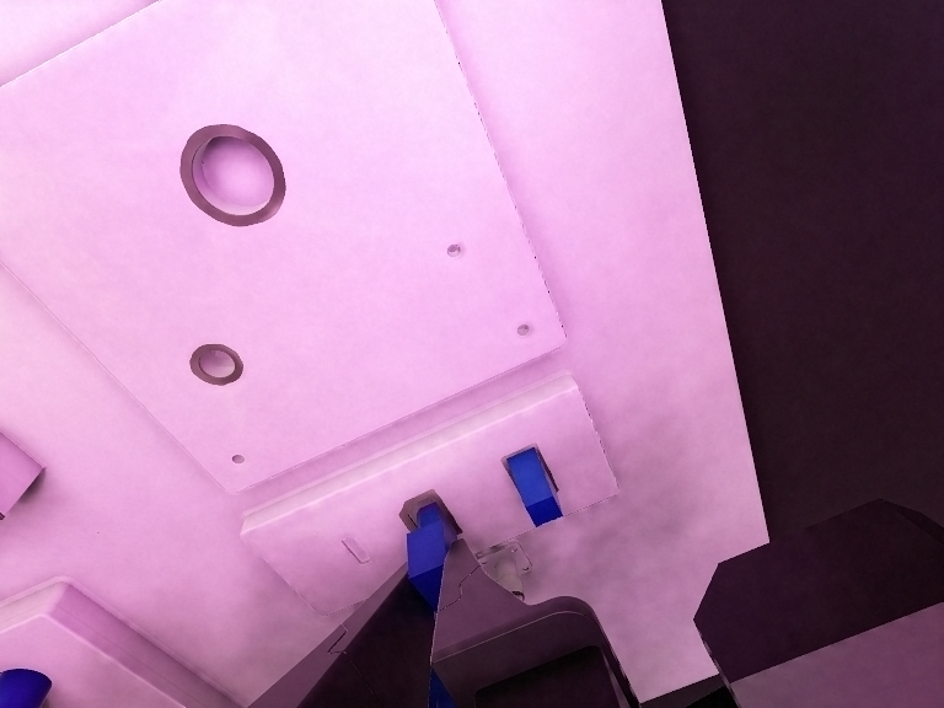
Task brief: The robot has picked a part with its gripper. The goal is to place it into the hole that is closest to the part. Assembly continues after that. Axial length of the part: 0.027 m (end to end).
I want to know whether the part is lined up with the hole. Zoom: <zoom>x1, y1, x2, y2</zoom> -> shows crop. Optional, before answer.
<zoom>380, 480, 510, 610</zoom>
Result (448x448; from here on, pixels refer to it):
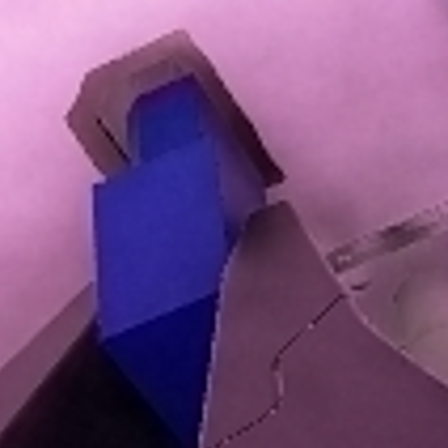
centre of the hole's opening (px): [168, 136]
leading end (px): [191, 142]
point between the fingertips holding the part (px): [223, 264]
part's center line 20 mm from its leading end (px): [211, 317]
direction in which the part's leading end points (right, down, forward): [-0.14, -0.49, 0.86]
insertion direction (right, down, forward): [-0.14, -0.49, 0.86]
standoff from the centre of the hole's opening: 0.0007 m
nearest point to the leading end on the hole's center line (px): [168, 142]
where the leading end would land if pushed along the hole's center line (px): [190, 137]
